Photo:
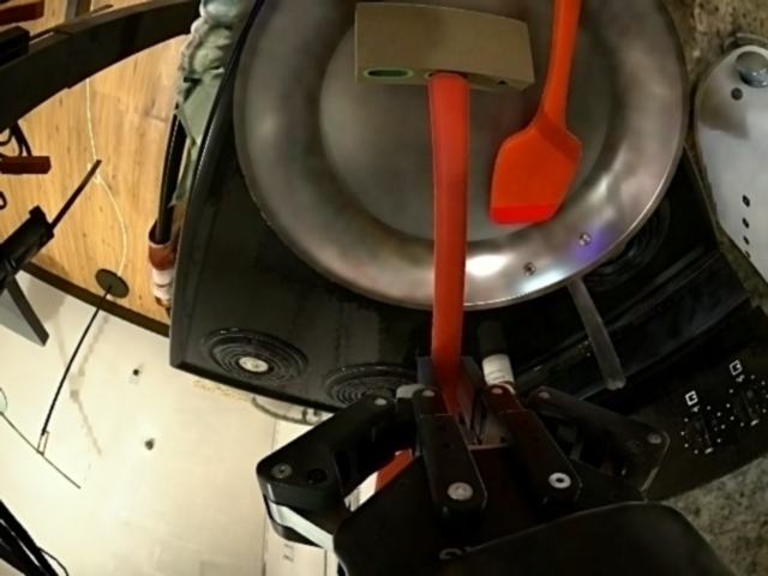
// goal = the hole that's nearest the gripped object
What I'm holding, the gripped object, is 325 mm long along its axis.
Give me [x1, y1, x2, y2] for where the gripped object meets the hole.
[350, 50, 540, 240]
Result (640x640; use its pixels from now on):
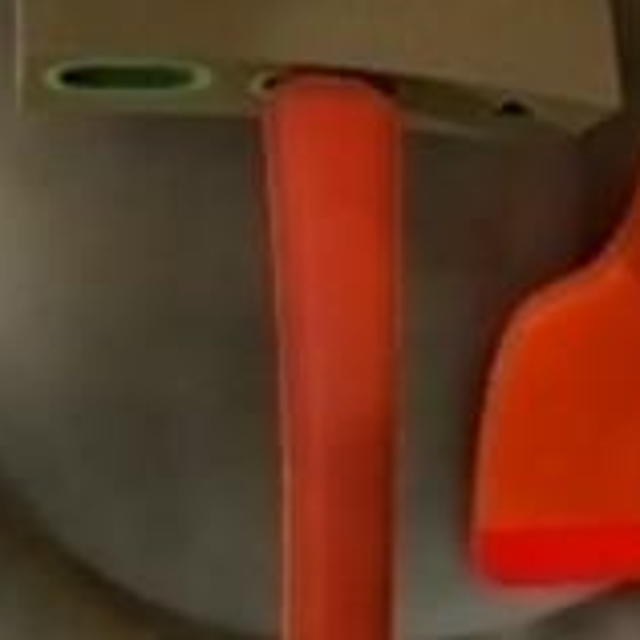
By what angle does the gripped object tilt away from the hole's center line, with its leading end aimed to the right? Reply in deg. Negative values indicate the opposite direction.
+1
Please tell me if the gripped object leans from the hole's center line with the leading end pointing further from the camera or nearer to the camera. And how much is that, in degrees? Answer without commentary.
Further, 6°
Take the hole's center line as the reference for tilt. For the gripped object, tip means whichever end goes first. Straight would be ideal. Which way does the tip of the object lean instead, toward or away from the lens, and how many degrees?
Away from the lens, 6°
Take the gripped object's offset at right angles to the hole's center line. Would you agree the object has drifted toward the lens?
Yes
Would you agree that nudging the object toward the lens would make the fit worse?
Yes
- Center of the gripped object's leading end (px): [330, 83]
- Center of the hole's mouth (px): [330, 87]
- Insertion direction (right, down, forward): [-0.03, -0.97, -0.25]
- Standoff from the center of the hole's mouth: 2.3 mm
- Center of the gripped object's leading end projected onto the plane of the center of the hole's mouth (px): [329, 70]
